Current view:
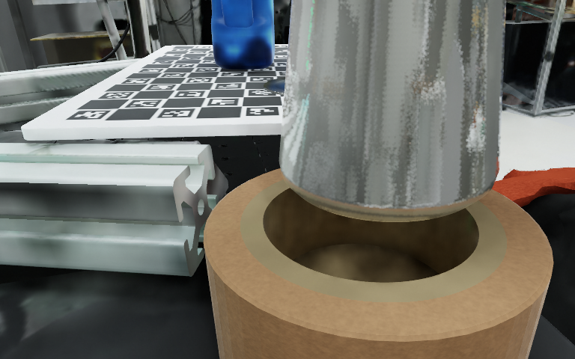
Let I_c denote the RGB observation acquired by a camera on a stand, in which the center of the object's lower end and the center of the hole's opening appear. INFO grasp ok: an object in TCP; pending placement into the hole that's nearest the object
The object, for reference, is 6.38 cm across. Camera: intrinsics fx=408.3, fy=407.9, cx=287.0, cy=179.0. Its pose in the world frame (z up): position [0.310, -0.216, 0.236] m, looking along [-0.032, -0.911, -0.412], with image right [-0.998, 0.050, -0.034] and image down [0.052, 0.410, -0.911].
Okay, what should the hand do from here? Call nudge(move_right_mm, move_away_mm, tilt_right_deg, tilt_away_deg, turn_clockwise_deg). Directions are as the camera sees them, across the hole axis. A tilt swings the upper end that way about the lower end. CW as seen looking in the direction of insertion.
nudge(-4.1, -6.1, 1, 1, 0)

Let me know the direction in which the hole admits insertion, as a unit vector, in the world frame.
[0.00, 0.00, -1.00]

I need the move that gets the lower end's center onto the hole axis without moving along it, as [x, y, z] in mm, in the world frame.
[5.6, 4.8, 0.0]

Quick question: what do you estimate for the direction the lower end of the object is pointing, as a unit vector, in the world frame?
[-0.03, -0.02, -1.00]

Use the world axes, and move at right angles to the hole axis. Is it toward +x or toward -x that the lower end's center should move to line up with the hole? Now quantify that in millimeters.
5.6 mm +x

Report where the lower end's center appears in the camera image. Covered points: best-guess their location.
(381, 176)

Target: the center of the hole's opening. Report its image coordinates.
(365, 215)

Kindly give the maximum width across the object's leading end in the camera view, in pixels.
194

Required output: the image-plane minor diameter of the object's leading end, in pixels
82

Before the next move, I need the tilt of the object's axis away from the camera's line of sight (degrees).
65

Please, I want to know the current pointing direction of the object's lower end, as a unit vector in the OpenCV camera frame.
[0.06, 0.90, 0.43]

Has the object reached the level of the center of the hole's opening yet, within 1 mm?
no

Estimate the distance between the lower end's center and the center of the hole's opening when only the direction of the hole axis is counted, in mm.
11.0

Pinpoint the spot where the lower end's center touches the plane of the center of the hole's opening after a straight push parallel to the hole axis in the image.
(379, 207)
